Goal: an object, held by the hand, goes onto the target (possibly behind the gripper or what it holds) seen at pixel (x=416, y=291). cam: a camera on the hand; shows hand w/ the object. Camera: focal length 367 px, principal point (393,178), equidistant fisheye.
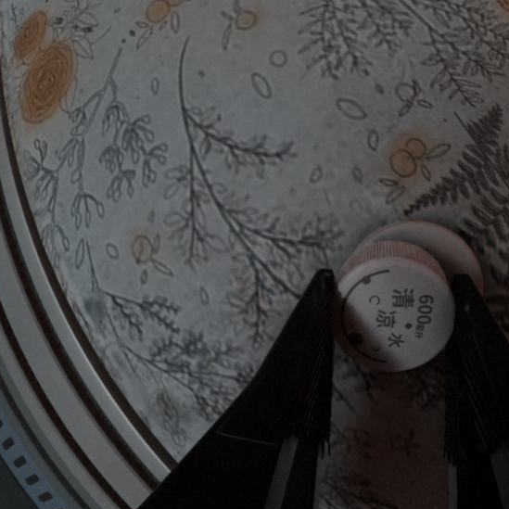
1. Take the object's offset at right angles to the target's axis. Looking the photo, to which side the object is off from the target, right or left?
Left

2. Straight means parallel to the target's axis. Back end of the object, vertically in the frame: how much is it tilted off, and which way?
11°, down

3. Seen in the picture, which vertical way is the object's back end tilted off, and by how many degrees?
Down, 11°

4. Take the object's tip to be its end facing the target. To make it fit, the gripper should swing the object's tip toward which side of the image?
Left
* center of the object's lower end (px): (391,295)
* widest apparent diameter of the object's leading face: 114 px
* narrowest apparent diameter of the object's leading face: 105 px
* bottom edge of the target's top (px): (416,358)
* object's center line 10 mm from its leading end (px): (392,310)
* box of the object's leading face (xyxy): [334, 240, 447, 345]
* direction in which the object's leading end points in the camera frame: [-0.02, -0.02, 1.00]
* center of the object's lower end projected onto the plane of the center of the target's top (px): (390,293)
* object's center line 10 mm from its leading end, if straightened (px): (395,302)
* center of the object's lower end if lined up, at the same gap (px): (419,293)
